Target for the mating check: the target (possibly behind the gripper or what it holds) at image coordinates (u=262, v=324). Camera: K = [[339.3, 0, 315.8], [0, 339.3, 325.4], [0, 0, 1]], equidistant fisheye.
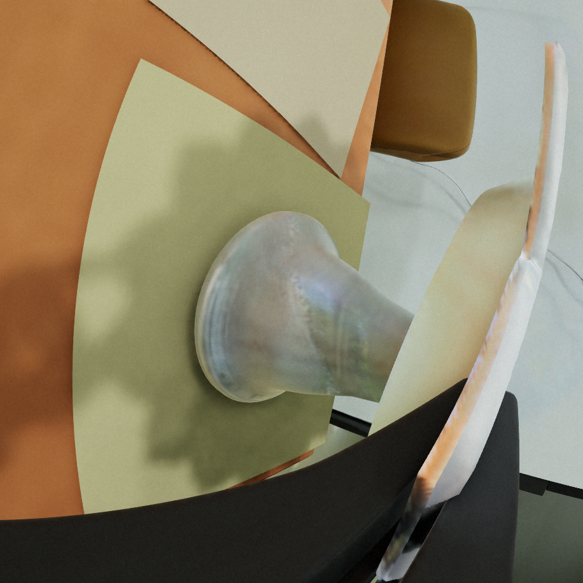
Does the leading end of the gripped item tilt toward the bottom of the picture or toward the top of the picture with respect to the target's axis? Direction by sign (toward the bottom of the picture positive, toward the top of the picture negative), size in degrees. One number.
-7
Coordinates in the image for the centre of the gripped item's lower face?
(276, 309)
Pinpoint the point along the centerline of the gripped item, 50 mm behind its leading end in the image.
(332, 332)
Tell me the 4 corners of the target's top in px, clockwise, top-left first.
(141, 57), (371, 203), (325, 443), (89, 540)
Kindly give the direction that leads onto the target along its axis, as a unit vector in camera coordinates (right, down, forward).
[-0.82, -0.20, 0.54]
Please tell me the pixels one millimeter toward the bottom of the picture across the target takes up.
1.3
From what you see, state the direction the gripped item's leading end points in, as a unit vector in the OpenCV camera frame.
[-0.78, -0.32, 0.54]
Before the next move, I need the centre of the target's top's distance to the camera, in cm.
25.6 cm
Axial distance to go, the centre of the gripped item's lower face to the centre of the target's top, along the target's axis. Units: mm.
12.4 mm
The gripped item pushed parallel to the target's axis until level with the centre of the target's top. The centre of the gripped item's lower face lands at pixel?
(264, 307)
